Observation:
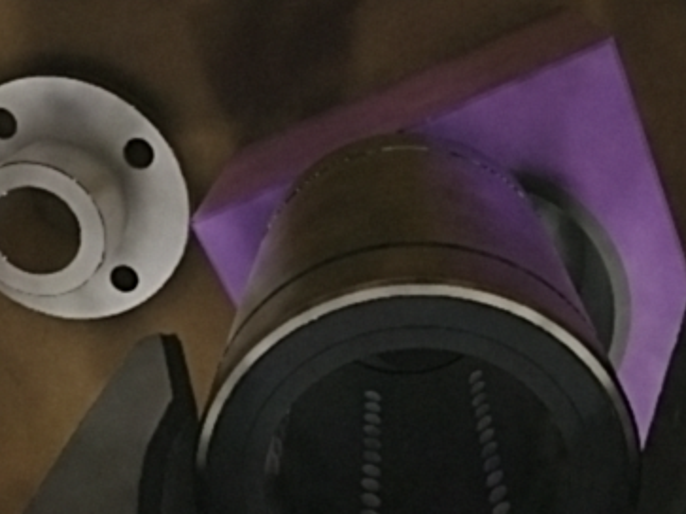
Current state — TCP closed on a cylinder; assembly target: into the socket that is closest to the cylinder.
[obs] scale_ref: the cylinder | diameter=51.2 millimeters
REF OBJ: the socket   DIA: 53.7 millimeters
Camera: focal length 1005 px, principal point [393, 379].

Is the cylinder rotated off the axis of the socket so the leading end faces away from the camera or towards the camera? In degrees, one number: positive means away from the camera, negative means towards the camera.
0
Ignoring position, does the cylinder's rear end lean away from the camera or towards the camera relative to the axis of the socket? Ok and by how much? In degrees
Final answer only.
0°
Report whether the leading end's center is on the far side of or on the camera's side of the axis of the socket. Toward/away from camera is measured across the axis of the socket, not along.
Camera's side
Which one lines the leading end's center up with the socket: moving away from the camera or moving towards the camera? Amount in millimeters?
Away, 11 mm
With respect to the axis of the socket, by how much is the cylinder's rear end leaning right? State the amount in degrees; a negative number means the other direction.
1
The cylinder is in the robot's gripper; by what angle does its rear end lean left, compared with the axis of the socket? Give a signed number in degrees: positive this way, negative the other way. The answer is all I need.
-1
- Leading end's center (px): [405, 277]
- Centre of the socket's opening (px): [466, 326]
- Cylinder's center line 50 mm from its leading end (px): [412, 409]
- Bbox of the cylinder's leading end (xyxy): [259, 131, 550, 406]
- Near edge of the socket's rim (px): [455, 181]
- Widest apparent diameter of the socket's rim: 296 px
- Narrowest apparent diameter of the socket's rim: 271 px
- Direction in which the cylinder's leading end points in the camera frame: [-0.01, -0.44, 0.90]
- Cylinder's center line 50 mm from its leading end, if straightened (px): [407, 409]
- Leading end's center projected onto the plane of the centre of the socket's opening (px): [404, 273]
